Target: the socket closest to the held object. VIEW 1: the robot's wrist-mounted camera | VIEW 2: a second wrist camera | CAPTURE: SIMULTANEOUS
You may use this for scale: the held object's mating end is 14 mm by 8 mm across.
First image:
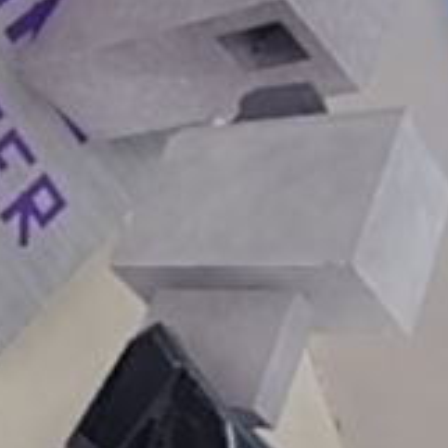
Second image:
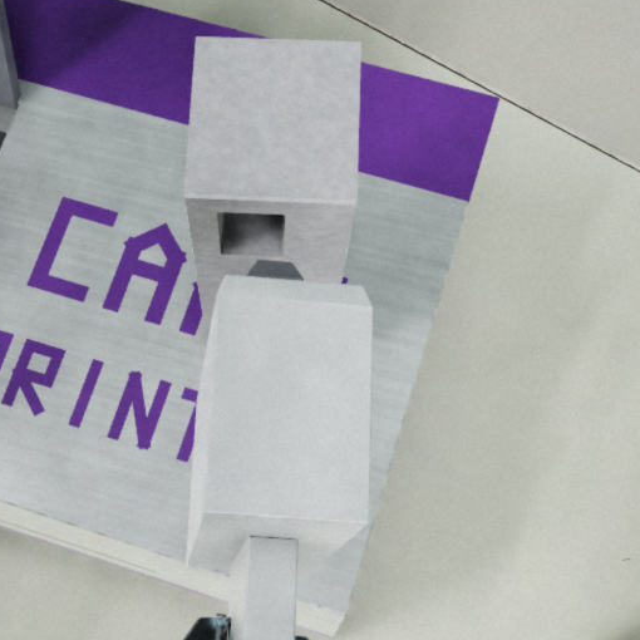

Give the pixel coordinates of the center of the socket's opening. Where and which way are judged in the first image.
[262, 47]
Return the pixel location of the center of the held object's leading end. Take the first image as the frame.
[291, 93]
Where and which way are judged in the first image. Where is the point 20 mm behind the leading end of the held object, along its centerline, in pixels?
[251, 186]
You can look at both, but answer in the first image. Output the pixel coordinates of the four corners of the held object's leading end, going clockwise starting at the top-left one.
[252, 84], [312, 77], [331, 102], [271, 109]
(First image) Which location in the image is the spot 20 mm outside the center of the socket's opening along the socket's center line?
[220, 133]
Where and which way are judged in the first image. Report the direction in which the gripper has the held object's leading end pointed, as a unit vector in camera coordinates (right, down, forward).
[0.32, -0.75, 0.57]
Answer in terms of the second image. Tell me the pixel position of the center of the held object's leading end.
[270, 274]
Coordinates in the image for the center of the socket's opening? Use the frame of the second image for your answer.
[251, 235]
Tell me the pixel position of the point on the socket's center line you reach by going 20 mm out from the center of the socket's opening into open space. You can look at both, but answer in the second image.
[244, 358]
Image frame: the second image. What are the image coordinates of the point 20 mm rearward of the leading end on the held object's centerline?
[264, 407]
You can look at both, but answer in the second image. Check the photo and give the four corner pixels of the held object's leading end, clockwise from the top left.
[252, 255], [298, 259], [287, 292], [244, 289]
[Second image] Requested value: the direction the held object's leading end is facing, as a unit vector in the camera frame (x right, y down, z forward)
[0.06, -0.95, 0.31]
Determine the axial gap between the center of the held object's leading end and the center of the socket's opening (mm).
10
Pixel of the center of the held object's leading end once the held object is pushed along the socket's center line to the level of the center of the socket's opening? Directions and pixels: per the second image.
[273, 212]
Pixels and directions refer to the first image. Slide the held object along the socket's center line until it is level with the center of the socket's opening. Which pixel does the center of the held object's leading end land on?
[310, 51]
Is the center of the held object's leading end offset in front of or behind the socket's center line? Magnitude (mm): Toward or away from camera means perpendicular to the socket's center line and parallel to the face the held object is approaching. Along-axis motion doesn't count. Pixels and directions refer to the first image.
5 mm in front
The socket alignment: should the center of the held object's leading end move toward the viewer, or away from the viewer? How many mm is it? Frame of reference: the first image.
5 mm away
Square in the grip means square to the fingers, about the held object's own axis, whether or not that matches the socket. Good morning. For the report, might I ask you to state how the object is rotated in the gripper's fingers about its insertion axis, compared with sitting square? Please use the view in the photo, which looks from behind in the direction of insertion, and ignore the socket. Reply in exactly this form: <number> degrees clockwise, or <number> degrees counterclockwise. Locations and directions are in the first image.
5 degrees clockwise
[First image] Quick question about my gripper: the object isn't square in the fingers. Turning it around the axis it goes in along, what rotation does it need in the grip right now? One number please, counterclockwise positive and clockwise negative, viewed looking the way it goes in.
5°
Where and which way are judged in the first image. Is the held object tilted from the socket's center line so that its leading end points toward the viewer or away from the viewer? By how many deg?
1° away
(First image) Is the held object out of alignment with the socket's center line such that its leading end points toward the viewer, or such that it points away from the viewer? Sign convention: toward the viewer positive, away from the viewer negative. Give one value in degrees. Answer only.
-1
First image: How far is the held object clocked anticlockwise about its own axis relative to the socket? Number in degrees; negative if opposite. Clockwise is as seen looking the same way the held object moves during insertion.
-6
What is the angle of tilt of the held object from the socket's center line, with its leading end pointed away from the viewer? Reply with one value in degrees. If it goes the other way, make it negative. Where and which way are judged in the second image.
1
